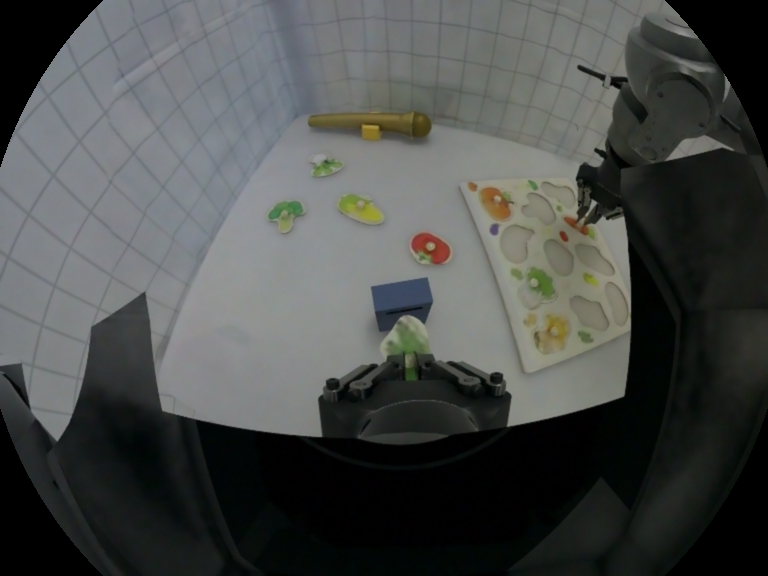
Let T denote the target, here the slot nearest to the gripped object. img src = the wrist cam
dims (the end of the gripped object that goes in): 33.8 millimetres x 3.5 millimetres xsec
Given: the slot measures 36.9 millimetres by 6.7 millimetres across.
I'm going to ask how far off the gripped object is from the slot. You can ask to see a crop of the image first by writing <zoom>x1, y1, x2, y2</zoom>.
<zoom>310, 280, 450, 420</zoom>
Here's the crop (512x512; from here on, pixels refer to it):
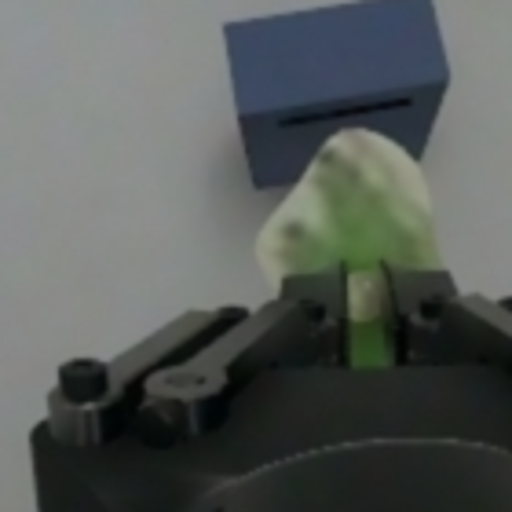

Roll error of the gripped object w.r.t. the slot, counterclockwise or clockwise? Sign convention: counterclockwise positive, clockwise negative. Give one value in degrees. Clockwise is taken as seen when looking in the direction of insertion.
11

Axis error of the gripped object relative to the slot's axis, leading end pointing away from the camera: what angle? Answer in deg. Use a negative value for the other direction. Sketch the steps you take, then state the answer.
If it were straight, the gripped object would be seen about 74° from end-on
It's seen about 84° from end-on
Its back end leans 84 - 74 = 10° away from the camera, so its leading end points toward the camera
So: -10

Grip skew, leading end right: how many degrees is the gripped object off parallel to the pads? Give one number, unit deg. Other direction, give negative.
-3

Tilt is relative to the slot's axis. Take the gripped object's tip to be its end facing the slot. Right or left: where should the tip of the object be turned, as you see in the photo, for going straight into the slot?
left

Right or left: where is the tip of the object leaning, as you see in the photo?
right

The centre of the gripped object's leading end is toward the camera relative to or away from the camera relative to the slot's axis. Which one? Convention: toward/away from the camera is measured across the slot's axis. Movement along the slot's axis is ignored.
toward

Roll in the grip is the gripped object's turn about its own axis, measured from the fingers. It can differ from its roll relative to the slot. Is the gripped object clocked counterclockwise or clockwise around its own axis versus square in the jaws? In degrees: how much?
counterclockwise, 8 degrees
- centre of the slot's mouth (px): (346,112)
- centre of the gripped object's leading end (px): (352,129)
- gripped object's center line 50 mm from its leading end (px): (370,334)
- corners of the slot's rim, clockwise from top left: (277,120), (415,96), (413,104), (278,127)
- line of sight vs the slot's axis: 72 degrees
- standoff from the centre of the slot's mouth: 10.6 mm
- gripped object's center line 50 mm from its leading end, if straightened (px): (392,331)
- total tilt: 12 degrees
